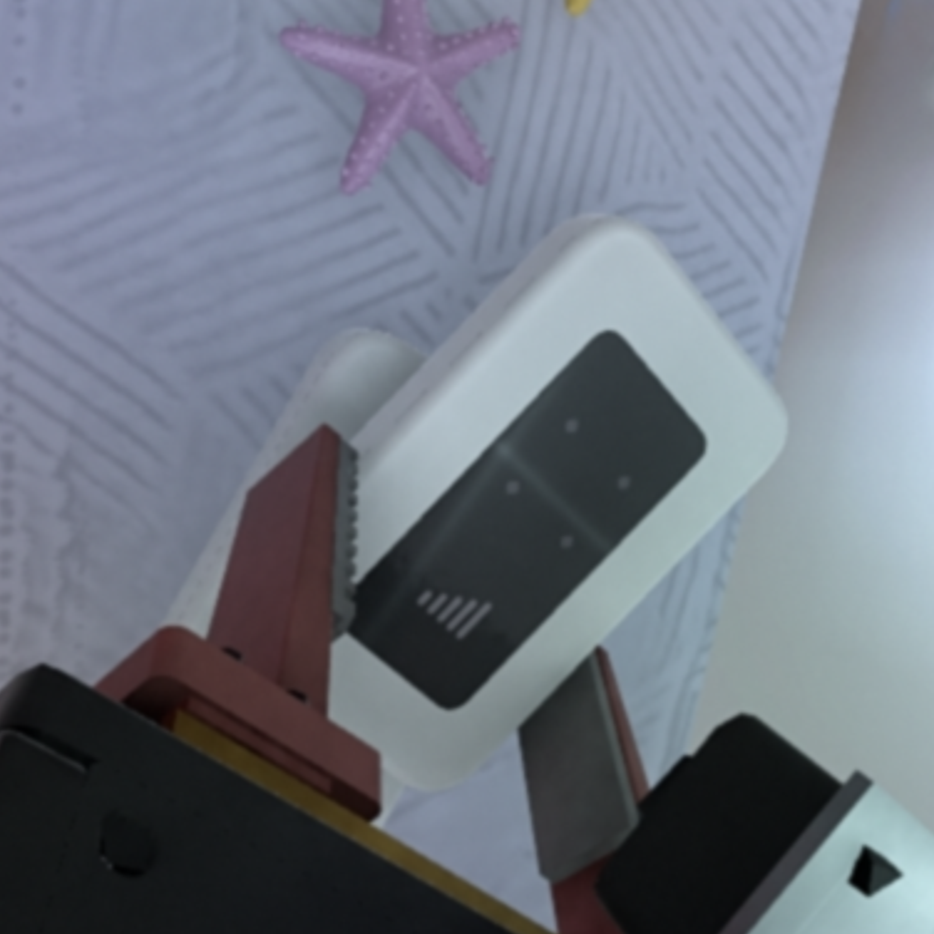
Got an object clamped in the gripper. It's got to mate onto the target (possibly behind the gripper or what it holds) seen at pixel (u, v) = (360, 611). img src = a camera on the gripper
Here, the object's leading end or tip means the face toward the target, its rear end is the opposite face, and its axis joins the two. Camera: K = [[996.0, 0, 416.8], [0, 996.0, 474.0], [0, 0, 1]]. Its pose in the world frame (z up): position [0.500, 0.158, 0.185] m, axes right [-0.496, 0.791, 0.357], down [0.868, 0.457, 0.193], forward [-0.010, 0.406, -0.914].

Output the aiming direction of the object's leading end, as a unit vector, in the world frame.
[-0.12, 0.00, -0.99]
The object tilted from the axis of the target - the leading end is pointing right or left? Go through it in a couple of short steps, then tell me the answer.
Leading end at [496, 500]
10 mm back along its center line: [518, 519]
If it were straight, that would be at [521, 513]
The difference has a component of 3.3 px left
At about 5.26 px/mm, that's 3.3 / 5.26 = 0.6 mm
Its rear end leans asin(0.6 / 10) = 3° that way, so its leading end points right
Answer: Right
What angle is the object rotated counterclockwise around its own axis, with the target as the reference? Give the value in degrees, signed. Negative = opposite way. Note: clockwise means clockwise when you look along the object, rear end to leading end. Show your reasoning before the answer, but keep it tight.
Across its leading end, its midline runs from [314, 690] to [680, 308]
Matched to the target, that would run from [356, 715] to [644, 273]
So it's rolled about 12° clockwise
Answer: -12
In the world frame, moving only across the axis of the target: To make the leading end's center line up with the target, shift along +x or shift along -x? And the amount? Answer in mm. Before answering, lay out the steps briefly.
Move right ≈ -22.0 mm, along [-0.53, 0.85, 0.00]
Move toward the bottom of the picture ≈ 22.6 mm, along [0.85, 0.53, 0.00]
x: -22.0 × -0.53 + 22.6 × 0.85 = 30.9 mm
Answer: 30.9 mm +x
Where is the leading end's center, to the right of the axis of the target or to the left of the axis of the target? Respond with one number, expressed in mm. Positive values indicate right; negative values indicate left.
22.0
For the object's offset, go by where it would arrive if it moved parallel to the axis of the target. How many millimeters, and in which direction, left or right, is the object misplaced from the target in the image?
22.0 mm, right
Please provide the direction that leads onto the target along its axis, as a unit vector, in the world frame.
[0.00, 0.00, -1.00]
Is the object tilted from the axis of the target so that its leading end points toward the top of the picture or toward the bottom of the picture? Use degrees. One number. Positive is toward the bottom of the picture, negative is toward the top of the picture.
-6
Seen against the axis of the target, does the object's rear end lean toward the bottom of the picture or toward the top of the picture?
Down
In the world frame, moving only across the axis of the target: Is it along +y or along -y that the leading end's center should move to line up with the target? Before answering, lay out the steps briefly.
Move right ≈ -22.0 mm, along [-0.53, 0.85, 0.00]
Move toward the bottom of the picture ≈ 22.6 mm, along [0.85, 0.53, 0.00]
y: -22.0 × 0.85 + 22.6 × 0.53 = -6.7 mm
Answer: -y
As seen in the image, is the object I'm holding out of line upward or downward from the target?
upward
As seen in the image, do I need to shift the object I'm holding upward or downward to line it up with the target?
downward
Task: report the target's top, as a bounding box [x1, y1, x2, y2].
[96, 315, 593, 875]
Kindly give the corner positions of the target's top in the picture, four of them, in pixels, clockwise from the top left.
[363, 315], [593, 463], [359, 875], [96, 780]
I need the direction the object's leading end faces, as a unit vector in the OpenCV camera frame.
[-0.30, -0.30, 0.91]
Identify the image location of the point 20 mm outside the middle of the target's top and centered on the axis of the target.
[396, 649]
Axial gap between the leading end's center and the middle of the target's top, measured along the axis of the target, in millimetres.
12.4 mm
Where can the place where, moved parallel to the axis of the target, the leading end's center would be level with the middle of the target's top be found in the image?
[468, 486]
